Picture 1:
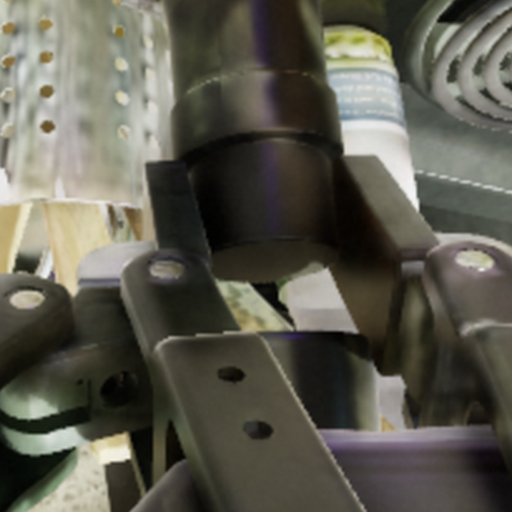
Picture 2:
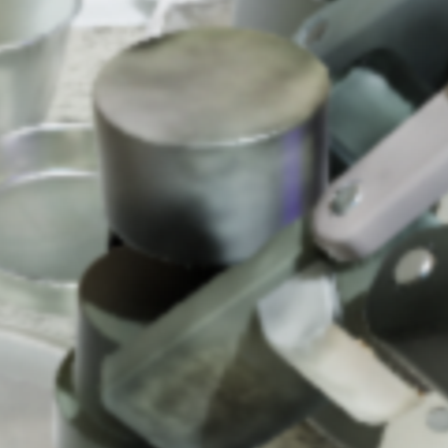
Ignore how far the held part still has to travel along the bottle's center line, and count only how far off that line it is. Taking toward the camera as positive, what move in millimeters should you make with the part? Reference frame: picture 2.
2 mm

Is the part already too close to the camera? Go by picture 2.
No

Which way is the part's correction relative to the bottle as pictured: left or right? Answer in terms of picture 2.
Left

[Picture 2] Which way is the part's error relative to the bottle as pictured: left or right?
Right

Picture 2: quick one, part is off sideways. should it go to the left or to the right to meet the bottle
to the left

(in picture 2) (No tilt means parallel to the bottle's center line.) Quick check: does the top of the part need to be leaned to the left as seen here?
No.

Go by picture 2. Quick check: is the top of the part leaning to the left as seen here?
Yes.

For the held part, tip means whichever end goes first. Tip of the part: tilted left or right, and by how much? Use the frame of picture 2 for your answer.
Right by 7°
